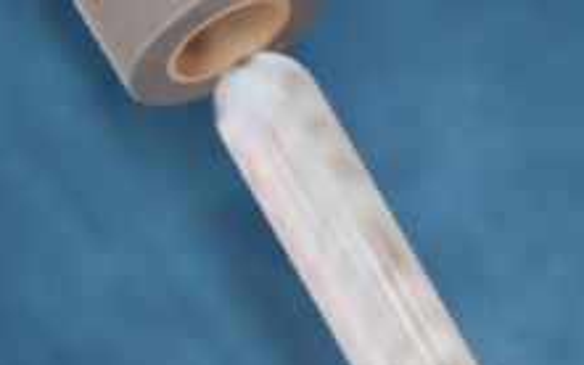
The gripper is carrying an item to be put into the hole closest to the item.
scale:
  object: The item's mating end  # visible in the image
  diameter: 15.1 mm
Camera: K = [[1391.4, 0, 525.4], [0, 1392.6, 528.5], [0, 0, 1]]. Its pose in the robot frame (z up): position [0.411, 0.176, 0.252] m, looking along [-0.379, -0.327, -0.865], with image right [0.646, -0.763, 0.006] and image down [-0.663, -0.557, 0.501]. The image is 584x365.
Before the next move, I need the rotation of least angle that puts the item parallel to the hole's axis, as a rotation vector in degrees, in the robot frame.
[4, -1, 0]
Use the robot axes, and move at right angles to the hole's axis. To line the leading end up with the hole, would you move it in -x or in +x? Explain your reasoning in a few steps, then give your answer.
Move right ≈ 0.1 mm, along [0.90, -0.37, -0.26]
Move away from the camera ≈ 2.8 mm, along [-0.38, -0.31, -0.87]
x: 0.1 × 0.9 + 2.8 × -0.38 = -1.0 mm
So: -x
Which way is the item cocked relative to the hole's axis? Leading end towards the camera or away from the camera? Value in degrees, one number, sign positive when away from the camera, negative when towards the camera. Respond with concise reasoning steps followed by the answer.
If it were straight, the item would be seen about 70° from end-on
It's seen about 65° from end-on
Its back end leans 70 - 65 = 5° towards the camera, so its leading end points away from the camera
So: 5
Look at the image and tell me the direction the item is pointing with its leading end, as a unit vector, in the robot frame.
[0.23, 0.84, -0.49]
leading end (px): [242, 63]
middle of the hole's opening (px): [229, 40]
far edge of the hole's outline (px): [241, 60]
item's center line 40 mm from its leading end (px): [382, 309]
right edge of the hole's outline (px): [281, 8]
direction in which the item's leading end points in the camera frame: [-0.49, -0.87, 0.06]
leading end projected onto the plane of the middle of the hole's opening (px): [224, 34]
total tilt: 5°
